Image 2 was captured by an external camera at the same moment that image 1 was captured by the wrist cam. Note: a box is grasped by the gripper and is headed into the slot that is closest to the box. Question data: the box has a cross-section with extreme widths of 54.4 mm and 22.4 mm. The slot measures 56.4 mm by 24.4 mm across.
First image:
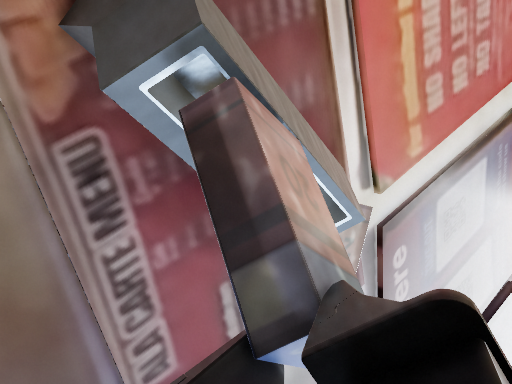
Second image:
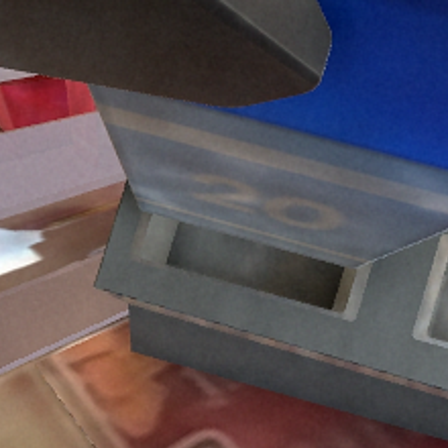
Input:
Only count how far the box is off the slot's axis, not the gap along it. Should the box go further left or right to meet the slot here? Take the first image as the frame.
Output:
left
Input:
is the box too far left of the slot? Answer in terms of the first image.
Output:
no
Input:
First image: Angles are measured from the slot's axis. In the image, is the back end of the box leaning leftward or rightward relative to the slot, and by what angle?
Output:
Rightward, 2°
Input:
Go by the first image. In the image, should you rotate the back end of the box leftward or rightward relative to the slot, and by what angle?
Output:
Leftward, 2°
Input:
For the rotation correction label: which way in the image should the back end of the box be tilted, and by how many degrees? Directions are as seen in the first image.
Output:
Left, 2°
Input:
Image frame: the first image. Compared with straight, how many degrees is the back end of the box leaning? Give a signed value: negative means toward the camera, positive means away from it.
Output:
+9°
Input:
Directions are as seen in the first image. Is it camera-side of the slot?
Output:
Yes.
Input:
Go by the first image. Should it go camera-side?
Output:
No.
